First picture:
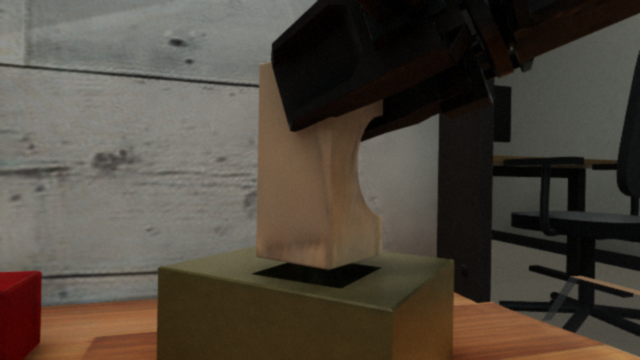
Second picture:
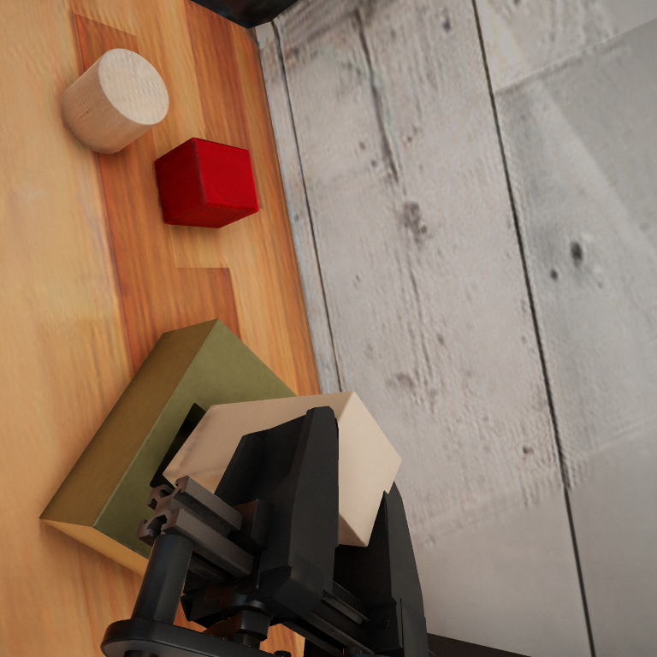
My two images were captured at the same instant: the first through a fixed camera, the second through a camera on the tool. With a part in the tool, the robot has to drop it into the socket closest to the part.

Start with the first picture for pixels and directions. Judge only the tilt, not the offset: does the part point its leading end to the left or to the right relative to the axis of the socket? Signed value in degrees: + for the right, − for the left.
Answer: 0
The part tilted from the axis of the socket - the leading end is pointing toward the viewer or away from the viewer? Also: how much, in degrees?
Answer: 0°
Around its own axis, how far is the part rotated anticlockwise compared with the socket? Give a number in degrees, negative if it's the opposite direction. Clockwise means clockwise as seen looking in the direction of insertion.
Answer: -9
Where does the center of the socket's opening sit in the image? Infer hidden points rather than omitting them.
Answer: (319, 270)
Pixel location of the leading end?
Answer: (320, 256)
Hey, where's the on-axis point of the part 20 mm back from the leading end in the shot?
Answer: (320, 195)
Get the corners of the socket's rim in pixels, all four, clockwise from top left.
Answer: (250, 273), (304, 257), (382, 267), (340, 289)
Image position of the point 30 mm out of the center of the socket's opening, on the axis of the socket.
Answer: (320, 179)
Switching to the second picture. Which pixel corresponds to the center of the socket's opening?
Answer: (205, 466)
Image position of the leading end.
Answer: (213, 466)
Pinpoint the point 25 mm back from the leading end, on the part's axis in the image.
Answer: (263, 466)
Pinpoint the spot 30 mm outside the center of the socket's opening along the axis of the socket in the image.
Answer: (264, 466)
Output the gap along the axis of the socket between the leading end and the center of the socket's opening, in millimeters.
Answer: 5
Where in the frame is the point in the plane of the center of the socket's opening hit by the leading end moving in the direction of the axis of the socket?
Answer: (205, 466)
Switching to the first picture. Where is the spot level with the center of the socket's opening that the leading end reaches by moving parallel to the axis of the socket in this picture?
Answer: (319, 270)
